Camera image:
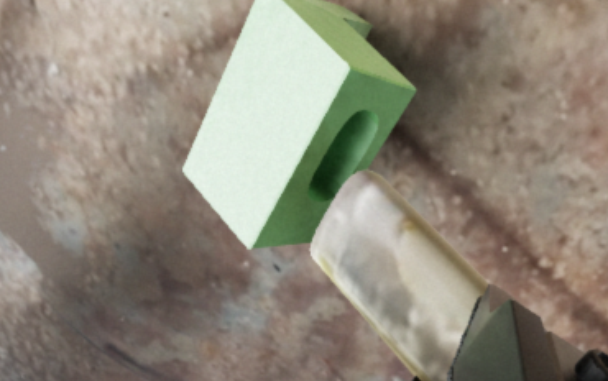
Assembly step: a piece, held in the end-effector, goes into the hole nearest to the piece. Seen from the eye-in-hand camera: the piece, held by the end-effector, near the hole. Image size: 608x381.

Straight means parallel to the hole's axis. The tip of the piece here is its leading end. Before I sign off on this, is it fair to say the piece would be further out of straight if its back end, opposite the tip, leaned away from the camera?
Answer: No
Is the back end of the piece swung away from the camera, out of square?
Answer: No
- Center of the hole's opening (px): (343, 158)
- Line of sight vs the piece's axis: 55 deg
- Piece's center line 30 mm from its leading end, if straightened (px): (432, 312)
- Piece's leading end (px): (341, 214)
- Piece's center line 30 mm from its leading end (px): (430, 307)
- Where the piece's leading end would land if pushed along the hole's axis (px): (308, 178)
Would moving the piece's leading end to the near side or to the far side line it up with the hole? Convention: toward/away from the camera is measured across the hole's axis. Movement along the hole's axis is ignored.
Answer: Far side
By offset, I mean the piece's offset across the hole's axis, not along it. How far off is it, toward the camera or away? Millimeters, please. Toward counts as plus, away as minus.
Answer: +3.7 mm
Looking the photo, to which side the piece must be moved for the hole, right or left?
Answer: Right
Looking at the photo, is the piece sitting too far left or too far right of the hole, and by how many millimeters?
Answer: Too far left, 8.7 mm
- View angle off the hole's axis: 58 deg
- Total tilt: 7 deg
